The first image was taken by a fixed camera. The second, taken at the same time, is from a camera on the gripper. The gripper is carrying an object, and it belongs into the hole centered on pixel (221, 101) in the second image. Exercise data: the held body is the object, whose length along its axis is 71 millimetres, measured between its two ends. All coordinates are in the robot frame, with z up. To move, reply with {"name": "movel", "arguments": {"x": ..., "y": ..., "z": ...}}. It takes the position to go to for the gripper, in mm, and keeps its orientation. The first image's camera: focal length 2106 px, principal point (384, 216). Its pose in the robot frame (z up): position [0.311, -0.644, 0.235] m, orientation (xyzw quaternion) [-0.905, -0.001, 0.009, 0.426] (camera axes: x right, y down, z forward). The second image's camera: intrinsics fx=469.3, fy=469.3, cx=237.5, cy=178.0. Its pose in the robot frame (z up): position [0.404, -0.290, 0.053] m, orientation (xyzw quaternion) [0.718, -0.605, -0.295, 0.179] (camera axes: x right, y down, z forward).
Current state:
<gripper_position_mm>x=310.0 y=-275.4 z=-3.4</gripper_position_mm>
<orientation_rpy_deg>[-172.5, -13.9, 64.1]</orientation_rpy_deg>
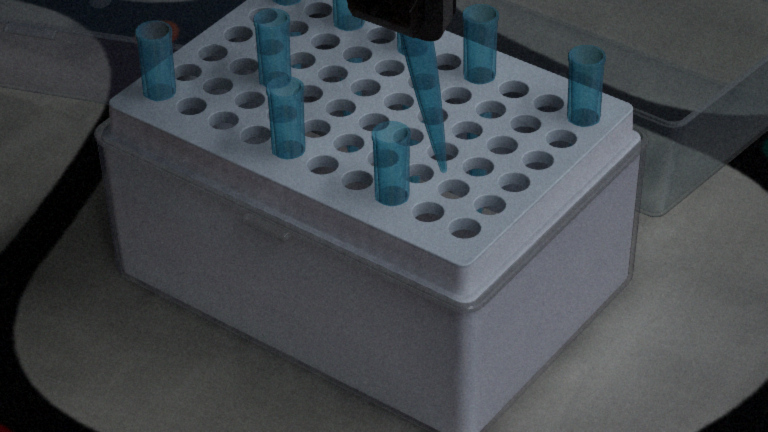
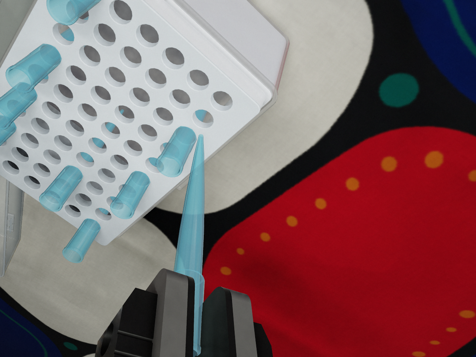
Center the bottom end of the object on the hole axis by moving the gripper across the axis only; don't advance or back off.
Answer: {"name": "movel", "arguments": {"x": 314.9, "y": -278.1, "z": -3.4}}
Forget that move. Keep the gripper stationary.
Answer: {"name": "movel", "arguments": {"x": 310.0, "y": -275.4, "z": -3.4}}
